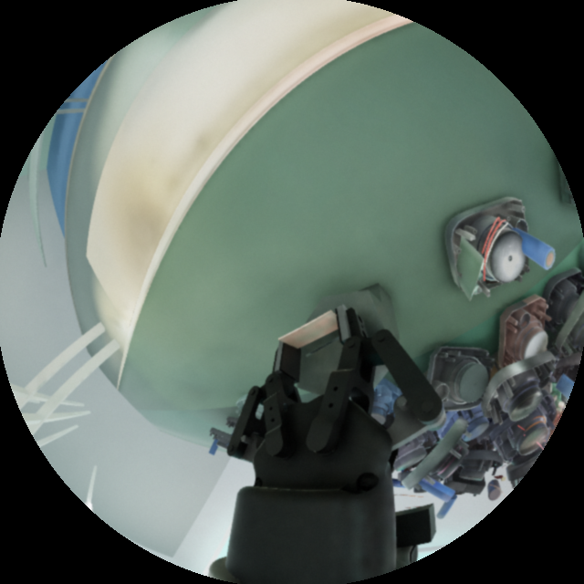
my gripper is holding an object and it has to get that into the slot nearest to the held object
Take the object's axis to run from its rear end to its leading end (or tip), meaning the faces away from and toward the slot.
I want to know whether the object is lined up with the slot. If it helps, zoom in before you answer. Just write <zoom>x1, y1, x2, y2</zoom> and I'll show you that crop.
<zoom>280, 280, 400, 400</zoom>
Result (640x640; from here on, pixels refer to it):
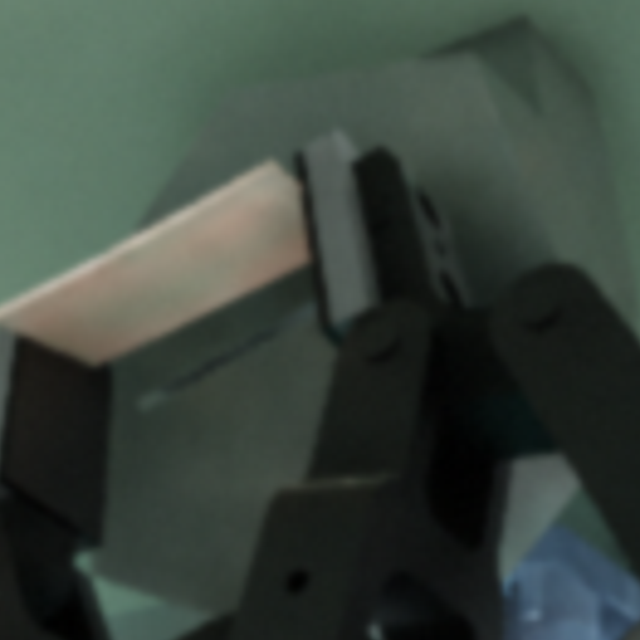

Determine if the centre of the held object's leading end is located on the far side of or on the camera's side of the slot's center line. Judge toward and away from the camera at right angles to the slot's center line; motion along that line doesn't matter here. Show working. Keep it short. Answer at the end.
Leading end at (218, 305), slot at (277, 329)
Gap along the axis ≈ 10.1 mm
Pushed straight in, it lands at (259, 324)
Its miss has a component of 18.6 px away from the camera
Scale that way ≈ 4.44 px/mm
Offset = 18.6 / 4.44 = 4.2 mm
Final answer: far side

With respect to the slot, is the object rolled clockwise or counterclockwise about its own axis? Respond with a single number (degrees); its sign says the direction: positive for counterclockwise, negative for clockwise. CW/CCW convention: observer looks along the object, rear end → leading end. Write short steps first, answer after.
Across its leading end, its midline runs from (93, 366) to (358, 232)
Matched to the slot, that would run from (93, 367) to (358, 231)
So it's rolled about 1° clockwise
Final answer: -1

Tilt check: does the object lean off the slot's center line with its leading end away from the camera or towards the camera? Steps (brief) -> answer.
If it were straight, the object would be seen about 47° from end-on
It's seen about 39° from end-on
Its rear end leans 47 - 39 = 8° towards the camera, so its leading end points away from the camera
Final answer: away

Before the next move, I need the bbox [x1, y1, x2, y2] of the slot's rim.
[158, 243, 414, 401]

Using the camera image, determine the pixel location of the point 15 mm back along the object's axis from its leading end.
(161, 275)

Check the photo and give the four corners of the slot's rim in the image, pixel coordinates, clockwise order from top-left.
(158, 389), (410, 243), (414, 255), (159, 401)

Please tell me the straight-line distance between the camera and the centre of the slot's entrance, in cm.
17.7 cm

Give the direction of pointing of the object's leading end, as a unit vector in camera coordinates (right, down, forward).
[0.66, 0.45, 0.61]

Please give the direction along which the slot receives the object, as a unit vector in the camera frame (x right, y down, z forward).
[0.74, 0.45, 0.50]

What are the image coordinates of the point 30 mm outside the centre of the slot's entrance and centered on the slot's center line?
(148, 265)

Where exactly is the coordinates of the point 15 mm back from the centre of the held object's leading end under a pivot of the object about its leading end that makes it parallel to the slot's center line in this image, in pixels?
(152, 272)
